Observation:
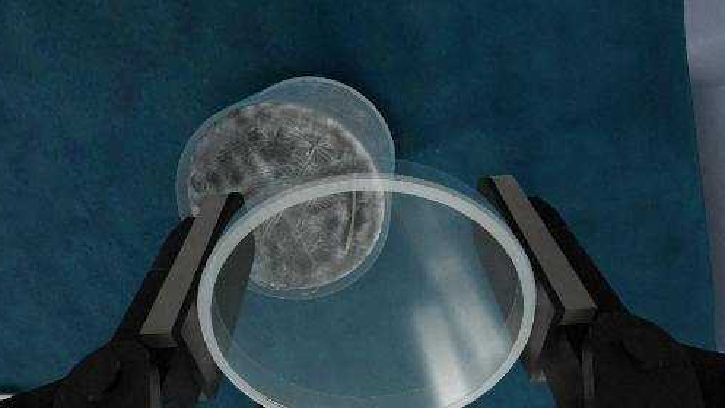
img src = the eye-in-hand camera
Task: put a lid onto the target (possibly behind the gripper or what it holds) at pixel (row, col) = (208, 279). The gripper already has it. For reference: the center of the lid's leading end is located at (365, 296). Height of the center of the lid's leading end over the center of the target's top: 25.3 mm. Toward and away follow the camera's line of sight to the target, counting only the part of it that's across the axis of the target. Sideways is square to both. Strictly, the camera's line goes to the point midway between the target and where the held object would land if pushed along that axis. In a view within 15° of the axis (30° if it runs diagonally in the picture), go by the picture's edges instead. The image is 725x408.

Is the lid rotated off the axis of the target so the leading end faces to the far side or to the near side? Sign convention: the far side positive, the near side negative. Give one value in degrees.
-2
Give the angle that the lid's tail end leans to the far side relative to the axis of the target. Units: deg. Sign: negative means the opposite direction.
2
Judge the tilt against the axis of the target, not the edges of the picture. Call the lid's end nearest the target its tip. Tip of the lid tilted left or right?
Left
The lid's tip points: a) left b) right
a
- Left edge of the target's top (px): (175, 167)
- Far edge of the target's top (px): (250, 292)
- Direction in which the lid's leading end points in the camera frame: [-0.01, -0.39, 0.92]
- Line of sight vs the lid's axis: 44°
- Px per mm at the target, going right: 3.8
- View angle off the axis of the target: 33°
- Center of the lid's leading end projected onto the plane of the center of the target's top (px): (375, 229)
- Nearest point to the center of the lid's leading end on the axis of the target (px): (239, 267)
